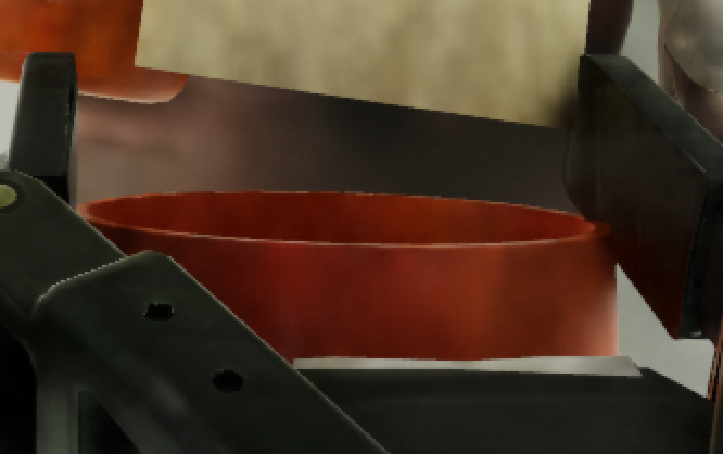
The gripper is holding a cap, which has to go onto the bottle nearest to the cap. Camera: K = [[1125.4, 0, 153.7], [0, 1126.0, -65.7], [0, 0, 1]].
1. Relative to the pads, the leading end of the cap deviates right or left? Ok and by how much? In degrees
1.0 degrees right
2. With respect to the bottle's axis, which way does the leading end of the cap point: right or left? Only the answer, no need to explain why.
Left
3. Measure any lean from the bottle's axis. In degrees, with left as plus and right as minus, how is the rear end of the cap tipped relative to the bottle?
-7.1°
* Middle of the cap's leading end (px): [332, 211]
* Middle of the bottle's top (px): [349, 97]
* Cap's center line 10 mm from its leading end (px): [332, 284]
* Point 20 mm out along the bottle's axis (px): [334, 225]
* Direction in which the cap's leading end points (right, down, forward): [0.02, -0.99, 0.14]
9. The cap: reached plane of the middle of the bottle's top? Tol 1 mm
No
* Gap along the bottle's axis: 16.2 mm
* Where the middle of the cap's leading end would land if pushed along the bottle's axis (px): [346, 97]
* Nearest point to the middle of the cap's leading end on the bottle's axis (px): [337, 200]
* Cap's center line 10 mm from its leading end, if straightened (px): [323, 283]
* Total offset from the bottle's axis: 17.2 mm
